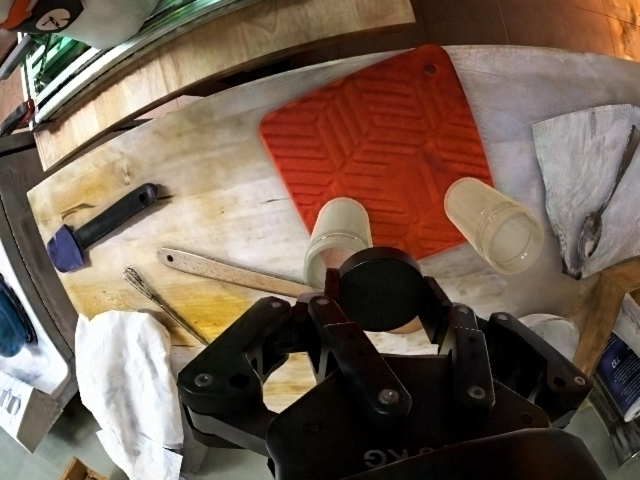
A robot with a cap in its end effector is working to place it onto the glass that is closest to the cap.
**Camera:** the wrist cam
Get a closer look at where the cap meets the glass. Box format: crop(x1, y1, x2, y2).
crop(250, 160, 510, 420)
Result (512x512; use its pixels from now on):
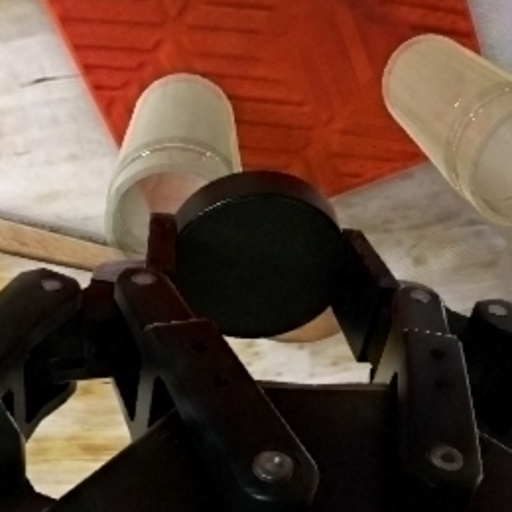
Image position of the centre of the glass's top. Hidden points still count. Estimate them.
[173, 227]
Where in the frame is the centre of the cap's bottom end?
[254, 247]
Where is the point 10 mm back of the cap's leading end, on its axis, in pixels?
[257, 268]
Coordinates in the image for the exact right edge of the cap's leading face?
[340, 243]
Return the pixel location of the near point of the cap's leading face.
[256, 169]
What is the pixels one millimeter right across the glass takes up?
3.1
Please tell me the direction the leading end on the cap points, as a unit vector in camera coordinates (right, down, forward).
[0.09, -0.46, 0.88]
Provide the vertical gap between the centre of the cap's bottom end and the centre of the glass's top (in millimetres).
17.9
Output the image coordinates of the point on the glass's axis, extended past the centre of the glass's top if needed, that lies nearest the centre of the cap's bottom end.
[169, 258]
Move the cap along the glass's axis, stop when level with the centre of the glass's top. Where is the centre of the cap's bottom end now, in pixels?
[250, 216]
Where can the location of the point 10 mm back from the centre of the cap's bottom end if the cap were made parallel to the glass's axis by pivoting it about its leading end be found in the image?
[257, 266]
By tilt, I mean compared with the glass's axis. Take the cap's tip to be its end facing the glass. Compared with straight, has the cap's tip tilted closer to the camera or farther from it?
Closer to the camera.
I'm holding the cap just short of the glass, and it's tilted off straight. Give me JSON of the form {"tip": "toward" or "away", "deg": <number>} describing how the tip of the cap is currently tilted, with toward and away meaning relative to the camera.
{"tip": "toward", "deg": 5}
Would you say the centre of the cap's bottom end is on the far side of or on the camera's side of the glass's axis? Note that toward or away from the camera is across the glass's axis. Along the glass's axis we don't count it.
Camera's side
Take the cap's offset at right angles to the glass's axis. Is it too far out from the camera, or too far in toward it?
Too far in toward the camera, 3.4 mm.
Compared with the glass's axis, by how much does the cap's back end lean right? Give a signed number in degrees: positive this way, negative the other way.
1
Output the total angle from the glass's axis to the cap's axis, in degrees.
5
